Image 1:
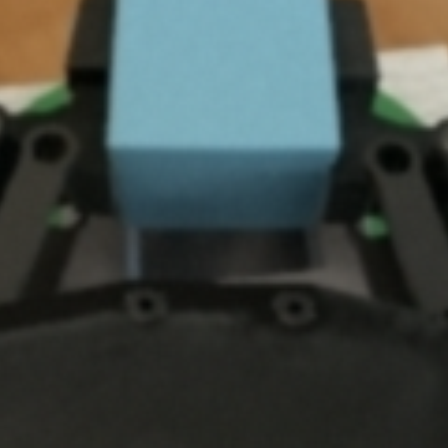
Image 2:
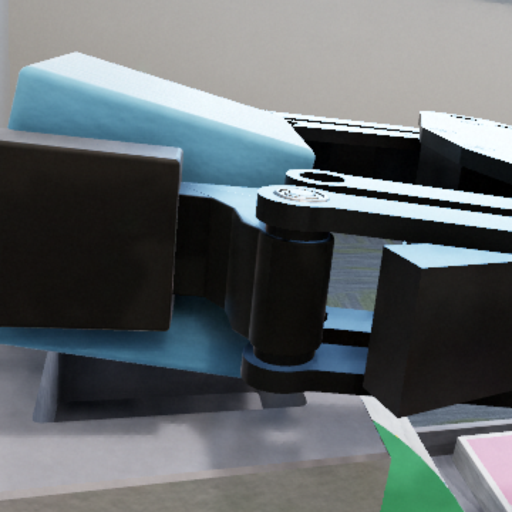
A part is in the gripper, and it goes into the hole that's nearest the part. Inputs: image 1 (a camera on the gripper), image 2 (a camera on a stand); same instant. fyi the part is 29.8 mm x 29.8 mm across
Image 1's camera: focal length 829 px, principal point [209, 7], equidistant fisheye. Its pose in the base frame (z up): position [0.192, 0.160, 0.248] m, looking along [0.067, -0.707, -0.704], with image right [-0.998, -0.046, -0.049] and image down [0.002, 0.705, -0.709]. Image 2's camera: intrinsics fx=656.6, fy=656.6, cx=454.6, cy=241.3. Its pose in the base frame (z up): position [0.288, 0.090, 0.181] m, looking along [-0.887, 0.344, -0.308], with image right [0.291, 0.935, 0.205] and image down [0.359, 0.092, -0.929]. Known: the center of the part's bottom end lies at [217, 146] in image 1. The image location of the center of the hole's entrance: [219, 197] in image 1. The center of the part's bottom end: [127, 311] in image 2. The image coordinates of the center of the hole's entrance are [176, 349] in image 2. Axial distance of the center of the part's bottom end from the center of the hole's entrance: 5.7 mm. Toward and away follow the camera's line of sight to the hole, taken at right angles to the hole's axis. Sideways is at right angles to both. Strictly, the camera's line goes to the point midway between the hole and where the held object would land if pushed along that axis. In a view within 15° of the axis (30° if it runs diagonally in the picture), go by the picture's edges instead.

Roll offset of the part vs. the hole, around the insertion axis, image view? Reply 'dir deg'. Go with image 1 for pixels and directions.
cw 4

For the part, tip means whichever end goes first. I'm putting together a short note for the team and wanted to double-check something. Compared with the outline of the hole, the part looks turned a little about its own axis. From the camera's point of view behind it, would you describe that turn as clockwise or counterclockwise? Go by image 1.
Clockwise

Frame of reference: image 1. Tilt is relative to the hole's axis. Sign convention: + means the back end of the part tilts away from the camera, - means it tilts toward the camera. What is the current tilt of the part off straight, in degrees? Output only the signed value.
-10

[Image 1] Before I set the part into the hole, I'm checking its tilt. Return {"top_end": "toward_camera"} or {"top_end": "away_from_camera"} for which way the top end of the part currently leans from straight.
{"top_end": "toward_camera"}

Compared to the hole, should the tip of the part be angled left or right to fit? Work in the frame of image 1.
Right.

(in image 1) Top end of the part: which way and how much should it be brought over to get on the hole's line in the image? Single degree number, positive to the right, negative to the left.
-3°

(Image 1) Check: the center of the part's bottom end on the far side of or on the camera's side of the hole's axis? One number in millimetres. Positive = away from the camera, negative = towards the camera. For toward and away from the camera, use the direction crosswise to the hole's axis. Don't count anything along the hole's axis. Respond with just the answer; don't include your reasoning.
6
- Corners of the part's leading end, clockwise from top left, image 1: [131, 68], [302, 69], [312, 229], [123, 229]
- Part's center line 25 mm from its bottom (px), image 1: [221, 67]
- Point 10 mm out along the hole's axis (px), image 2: [181, 284]
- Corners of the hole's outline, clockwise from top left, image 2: [59, 300], [270, 301], [308, 406], [30, 423]
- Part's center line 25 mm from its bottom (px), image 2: [174, 133]
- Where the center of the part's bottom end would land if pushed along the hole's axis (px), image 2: [125, 349]
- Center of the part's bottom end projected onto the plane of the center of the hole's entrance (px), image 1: [219, 165]
